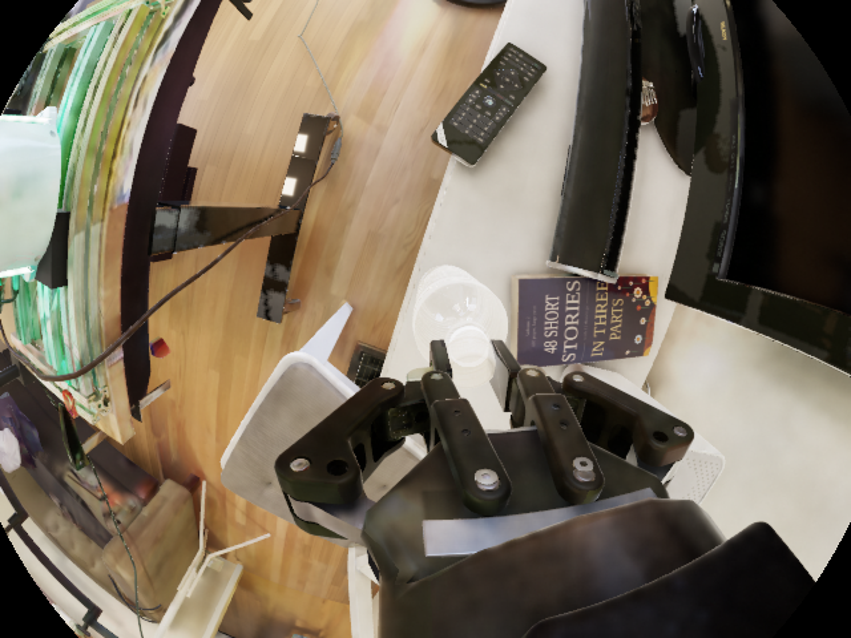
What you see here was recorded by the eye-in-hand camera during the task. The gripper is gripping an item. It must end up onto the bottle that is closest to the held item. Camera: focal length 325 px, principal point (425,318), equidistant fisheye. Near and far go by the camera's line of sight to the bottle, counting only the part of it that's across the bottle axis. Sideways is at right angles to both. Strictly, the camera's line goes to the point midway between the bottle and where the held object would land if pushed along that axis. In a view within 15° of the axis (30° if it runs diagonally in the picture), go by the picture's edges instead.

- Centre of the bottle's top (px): (469,348)
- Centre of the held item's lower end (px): (467,356)
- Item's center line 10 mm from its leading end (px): (469,370)
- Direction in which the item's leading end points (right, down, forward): [-0.05, -0.62, 0.78]
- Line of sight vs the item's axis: 46.1°
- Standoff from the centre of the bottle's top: 8.0 mm
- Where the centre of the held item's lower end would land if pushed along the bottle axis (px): (465,351)
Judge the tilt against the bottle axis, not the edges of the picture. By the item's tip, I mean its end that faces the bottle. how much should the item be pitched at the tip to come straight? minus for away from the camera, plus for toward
-23.8°
